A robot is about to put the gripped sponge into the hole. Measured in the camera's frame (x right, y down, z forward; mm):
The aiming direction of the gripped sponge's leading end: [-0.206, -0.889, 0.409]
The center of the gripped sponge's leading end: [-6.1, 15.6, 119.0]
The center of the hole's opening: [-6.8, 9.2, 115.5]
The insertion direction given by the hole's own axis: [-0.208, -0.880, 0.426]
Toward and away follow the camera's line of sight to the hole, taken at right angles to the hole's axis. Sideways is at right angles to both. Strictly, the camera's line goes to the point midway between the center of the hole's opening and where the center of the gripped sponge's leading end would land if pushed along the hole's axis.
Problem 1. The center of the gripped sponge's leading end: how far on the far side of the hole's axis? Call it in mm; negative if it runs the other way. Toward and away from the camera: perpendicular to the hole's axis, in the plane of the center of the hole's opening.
6.0

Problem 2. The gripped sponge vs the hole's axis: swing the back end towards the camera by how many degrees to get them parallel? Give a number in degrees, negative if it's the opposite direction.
1

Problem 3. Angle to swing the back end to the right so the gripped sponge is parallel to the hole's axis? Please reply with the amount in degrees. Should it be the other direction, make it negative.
0
